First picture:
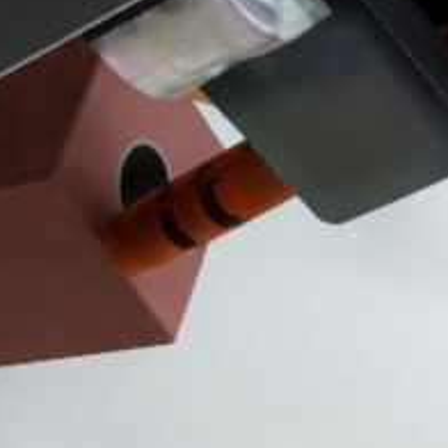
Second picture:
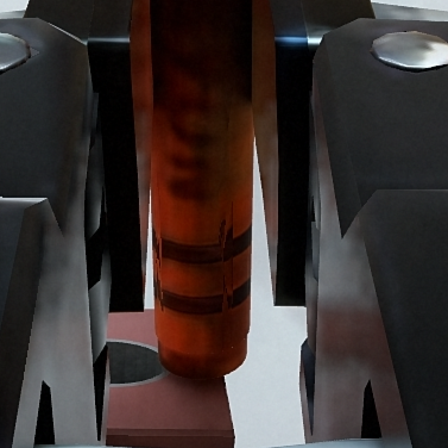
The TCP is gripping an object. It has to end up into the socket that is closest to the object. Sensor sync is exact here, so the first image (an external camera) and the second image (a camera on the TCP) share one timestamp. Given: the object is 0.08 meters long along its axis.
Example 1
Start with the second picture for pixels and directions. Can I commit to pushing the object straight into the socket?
No. Tilt the object's tail end 3.7° to the right and 16.8° away from the viewer, pivoting on its leading end. Move the object 10.0 mm to the left. Then guide it straight in.
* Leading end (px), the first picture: (127,246)
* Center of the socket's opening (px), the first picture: (145,190)
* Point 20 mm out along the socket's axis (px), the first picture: (287,165)
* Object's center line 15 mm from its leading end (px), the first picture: (216,196)
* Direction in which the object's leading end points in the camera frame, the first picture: [-0.76, 0.32, 0.56]
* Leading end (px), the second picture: (202,357)
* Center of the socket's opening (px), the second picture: (109,361)
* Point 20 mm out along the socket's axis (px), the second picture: (115,184)
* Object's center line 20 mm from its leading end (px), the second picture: (201,206)
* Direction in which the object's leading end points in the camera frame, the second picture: [-0.01, 0.81, 0.58]
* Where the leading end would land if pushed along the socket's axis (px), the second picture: (202,366)
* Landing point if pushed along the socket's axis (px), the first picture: (120,247)
